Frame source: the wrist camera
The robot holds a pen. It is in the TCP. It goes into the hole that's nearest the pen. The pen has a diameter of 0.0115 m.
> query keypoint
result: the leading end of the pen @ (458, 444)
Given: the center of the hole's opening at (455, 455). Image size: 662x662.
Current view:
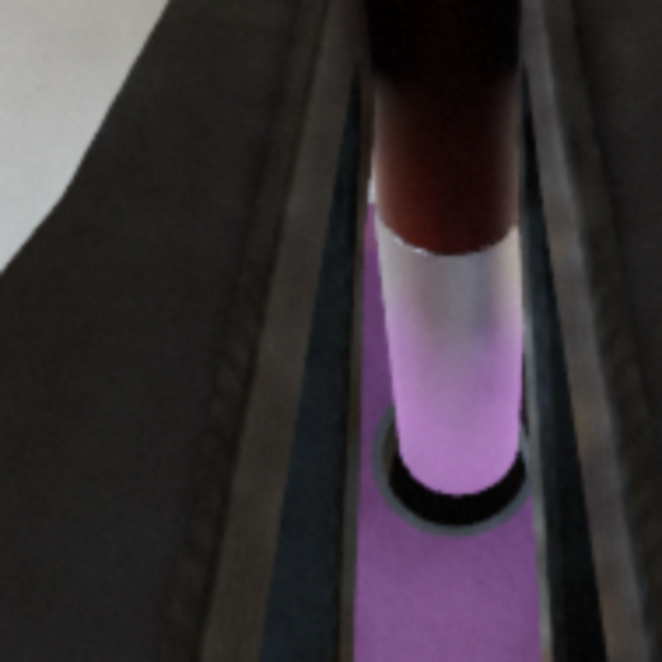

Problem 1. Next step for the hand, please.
Swing the pen's tail end 12 deg toward the bottom of the picture, pivoting on its leading end. Then push it straight in.
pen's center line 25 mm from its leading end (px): (454, 308)
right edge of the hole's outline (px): (529, 454)
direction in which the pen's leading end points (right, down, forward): [0.02, 0.64, 0.77]
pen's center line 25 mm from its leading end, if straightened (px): (452, 366)
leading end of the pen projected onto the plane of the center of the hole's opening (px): (460, 456)
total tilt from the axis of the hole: 12 deg
